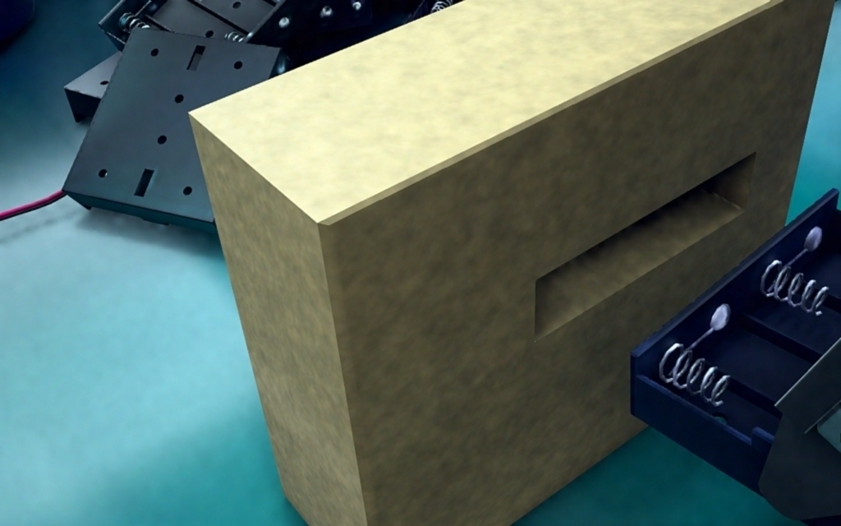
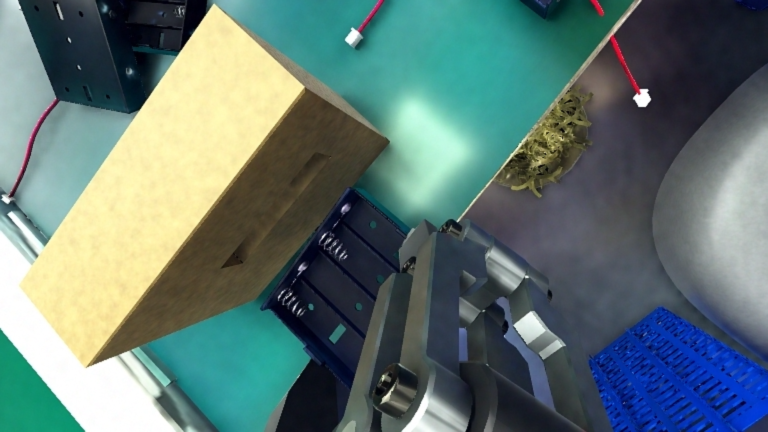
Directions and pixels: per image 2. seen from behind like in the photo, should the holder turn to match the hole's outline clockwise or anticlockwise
clockwise

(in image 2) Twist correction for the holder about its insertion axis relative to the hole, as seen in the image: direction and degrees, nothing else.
clockwise 2.0°

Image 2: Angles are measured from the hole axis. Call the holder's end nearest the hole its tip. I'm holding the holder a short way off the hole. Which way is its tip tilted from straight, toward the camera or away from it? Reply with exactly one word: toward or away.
away

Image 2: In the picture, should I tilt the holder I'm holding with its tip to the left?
No

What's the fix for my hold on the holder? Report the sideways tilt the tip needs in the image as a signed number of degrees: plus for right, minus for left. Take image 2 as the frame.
2.3°

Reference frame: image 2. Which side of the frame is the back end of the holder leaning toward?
Right
